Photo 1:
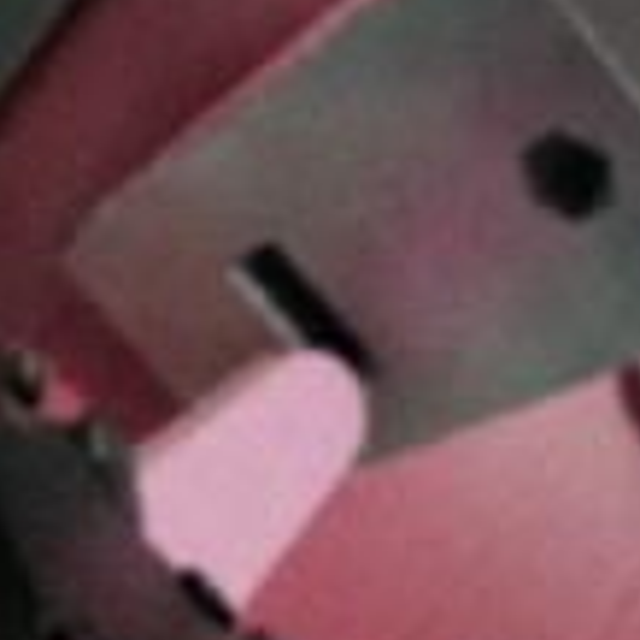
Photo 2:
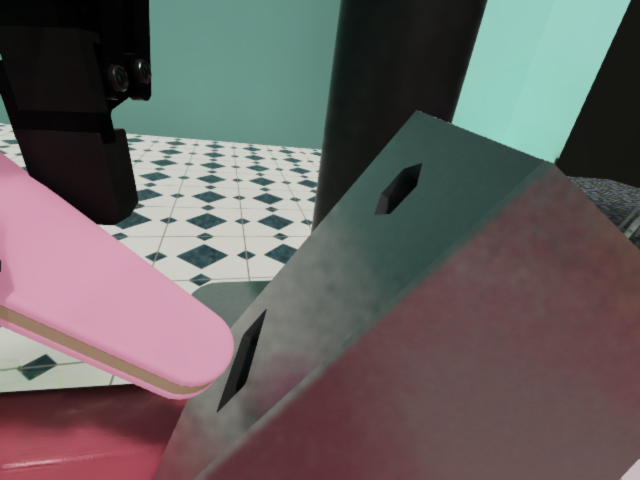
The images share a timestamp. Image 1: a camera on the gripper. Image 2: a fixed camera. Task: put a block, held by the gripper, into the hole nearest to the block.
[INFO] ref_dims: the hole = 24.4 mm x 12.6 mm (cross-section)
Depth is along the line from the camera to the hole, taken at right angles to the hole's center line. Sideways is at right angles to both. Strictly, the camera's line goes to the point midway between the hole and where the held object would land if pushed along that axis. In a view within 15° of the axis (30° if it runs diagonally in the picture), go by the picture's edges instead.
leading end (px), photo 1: x=333, y=379
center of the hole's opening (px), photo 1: x=304, y=320
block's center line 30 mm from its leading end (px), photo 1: x=197, y=514
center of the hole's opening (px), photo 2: x=244, y=355
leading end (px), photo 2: x=222, y=371
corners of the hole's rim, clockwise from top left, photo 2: x=267, y=307, x=245, y=383, x=215, y=414, x=243, y=334
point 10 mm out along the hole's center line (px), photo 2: x=208, y=335
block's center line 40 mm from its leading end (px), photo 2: x=48, y=265
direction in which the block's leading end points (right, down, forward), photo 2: [0.79, 0.59, 0.17]
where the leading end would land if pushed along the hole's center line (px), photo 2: x=238, y=380
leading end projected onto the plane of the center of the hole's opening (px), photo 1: x=348, y=360
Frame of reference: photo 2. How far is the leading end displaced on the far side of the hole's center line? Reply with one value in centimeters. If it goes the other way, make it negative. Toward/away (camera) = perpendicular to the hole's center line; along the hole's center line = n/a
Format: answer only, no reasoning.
-0.7
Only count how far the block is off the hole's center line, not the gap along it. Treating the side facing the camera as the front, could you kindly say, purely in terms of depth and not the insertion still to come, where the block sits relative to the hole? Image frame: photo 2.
In front of it
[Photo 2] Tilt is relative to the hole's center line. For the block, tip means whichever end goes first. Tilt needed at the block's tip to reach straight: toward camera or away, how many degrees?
Away, 3.8°
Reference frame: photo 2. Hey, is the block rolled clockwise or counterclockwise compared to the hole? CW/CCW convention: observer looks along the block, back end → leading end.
clockwise
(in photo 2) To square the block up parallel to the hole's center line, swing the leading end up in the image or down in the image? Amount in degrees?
up, 3.3°
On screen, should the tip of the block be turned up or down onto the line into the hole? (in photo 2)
up
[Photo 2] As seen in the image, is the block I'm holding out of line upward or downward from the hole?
downward
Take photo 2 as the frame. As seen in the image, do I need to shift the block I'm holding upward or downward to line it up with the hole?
upward
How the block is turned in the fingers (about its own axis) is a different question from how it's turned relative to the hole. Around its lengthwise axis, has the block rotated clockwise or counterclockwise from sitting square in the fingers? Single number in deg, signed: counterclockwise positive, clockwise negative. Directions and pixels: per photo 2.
-9.5
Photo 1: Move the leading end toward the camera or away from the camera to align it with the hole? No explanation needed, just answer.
toward
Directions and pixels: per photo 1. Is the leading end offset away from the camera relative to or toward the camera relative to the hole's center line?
away
